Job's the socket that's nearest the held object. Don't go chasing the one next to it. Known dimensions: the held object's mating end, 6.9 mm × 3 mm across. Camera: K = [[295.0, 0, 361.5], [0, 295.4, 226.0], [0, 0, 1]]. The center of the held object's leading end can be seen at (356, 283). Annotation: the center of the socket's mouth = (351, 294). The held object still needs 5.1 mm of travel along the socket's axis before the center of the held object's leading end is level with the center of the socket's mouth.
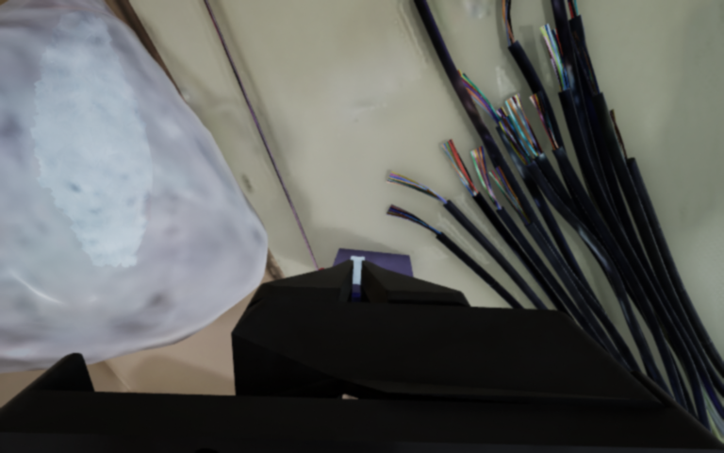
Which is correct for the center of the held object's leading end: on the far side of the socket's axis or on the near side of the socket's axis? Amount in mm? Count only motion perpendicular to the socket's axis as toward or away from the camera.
1.6 mm to the far side

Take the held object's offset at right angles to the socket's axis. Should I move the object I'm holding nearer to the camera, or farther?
I should move it nearer.

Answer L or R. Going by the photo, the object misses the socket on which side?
R

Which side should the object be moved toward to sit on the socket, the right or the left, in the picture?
left

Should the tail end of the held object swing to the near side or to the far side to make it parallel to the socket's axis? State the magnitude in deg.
0°

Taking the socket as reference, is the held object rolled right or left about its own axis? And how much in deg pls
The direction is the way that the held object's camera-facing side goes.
Unclear from this view: probably between 24° left and 7° right. A closer look or another angle would help.

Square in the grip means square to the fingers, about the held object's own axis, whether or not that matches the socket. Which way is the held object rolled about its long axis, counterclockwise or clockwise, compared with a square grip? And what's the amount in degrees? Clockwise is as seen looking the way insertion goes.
Unclear from this view: somewhere between 20° clockwise and 10° counterclockwise. A closer look or another angle would help.
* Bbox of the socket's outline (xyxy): [343, 291, 360, 297]
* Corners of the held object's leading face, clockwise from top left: (349, 281), (363, 282), (363, 285), (349, 284)
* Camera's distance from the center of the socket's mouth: 14.7 cm
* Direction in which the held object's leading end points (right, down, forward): [-0.08, 0.95, 0.32]
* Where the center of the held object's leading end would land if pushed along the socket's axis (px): (355, 292)
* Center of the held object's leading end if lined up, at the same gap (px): (352, 285)
